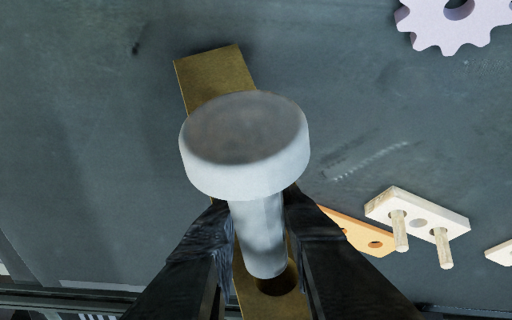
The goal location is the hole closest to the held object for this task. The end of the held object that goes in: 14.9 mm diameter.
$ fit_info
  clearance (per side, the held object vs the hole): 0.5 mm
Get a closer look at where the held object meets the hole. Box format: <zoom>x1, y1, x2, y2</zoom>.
<zoom>140, 50, 410, 320</zoom>
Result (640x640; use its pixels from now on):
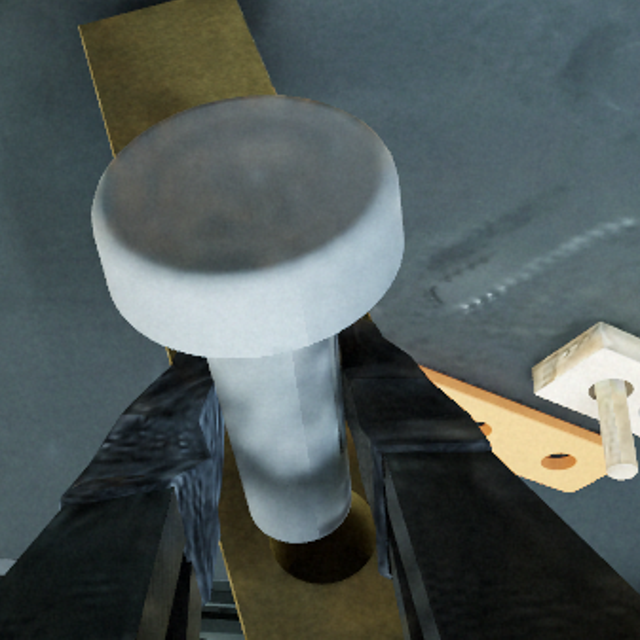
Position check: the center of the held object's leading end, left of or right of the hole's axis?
left
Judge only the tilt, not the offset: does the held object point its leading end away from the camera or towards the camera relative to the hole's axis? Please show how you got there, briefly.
If it were straight, the held object would be seen about 28° from end-on
It's seen about 36° from end-on
Its tail end leans 36 - 28 = 8° away from the camera, so its leading end points towards the camera
So: towards
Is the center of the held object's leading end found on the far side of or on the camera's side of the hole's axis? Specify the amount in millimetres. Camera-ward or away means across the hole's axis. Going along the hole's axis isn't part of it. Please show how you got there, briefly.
Leading end at (300, 500), hole at (322, 532)
Gap along the axis ≈ 15.4 mm
Pushed straight in, it lands at (310, 549)
Its miss has a component of 14.6 px towards the camera
Scale that way ≈ 6.38 px/mm
Offset = 14.6 / 6.38 = 2.3 mm
So: camera's side, 2.3 mm
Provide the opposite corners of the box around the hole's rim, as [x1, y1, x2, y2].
[268, 483, 377, 584]
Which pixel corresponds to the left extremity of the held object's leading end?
(249, 509)
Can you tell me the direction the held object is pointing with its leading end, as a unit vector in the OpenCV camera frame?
[0.12, 0.73, 0.67]
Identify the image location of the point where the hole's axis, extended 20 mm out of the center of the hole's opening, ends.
(311, 465)
